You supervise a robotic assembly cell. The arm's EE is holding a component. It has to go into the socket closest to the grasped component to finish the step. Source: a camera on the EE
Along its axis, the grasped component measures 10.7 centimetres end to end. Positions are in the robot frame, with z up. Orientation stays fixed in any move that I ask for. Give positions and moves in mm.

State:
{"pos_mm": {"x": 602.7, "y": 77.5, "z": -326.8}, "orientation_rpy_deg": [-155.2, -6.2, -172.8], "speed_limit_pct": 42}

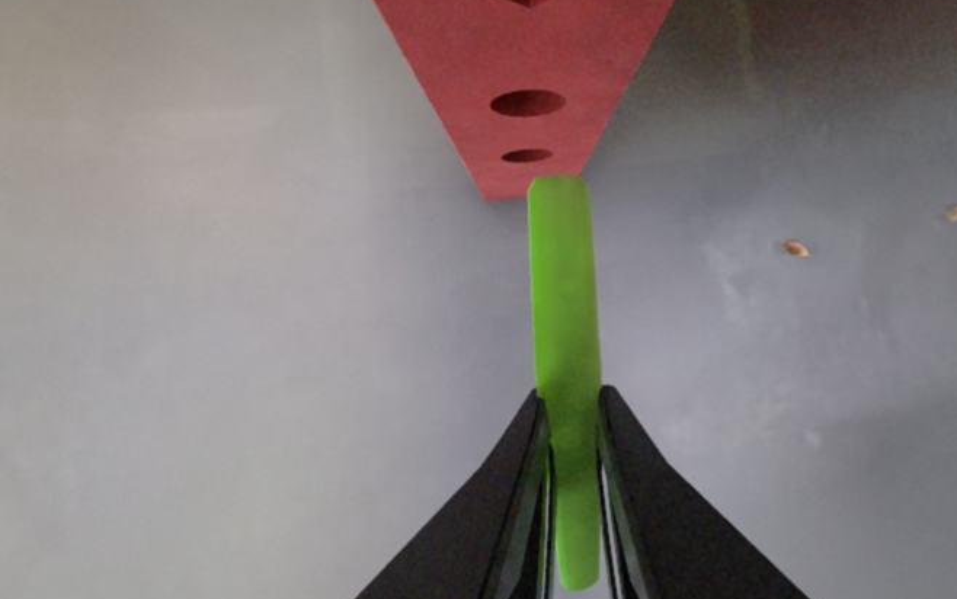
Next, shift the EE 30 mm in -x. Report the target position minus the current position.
{"x": -30.0, "y": 0.0, "z": 0.0}
